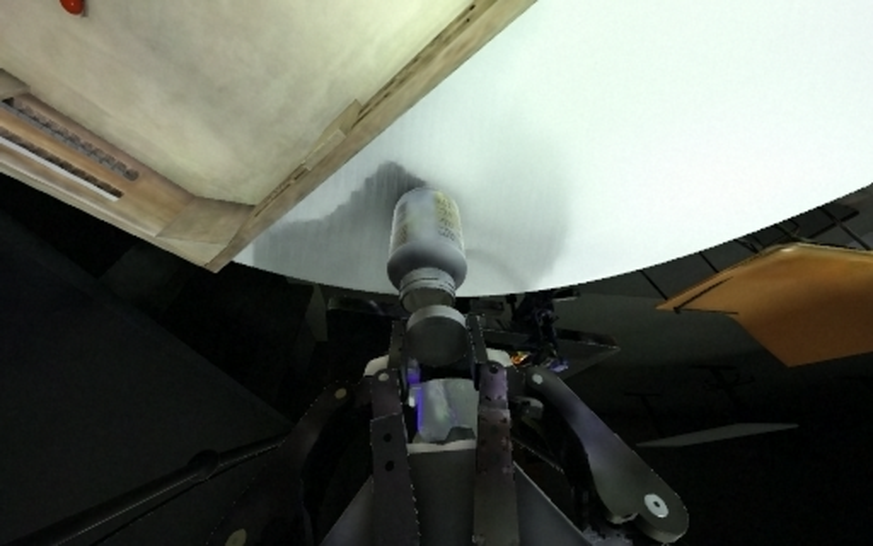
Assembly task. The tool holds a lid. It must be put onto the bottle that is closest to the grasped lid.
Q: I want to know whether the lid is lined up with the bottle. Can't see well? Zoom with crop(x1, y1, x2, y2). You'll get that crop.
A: crop(340, 210, 520, 390)
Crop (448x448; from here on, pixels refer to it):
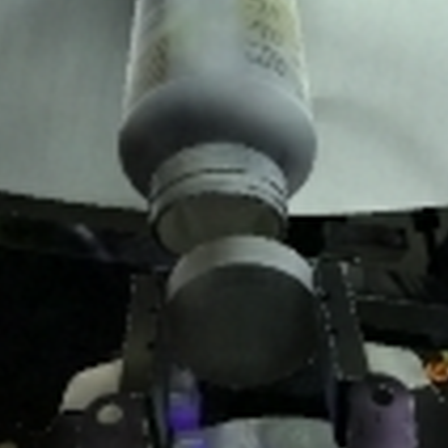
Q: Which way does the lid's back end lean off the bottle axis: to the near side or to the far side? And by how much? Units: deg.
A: Near side, 22°
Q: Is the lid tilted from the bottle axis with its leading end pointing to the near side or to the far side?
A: Far side
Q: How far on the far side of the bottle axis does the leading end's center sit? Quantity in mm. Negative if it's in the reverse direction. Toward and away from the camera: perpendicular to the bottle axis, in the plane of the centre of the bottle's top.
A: 12.5
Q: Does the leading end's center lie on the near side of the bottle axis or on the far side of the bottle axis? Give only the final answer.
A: Far side
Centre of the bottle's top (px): (218,231)
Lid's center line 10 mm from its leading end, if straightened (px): (243,335)
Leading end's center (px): (241,299)
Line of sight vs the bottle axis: 55°
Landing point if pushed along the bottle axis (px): (240,257)
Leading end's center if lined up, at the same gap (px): (219,275)
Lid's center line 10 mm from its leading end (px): (243,325)
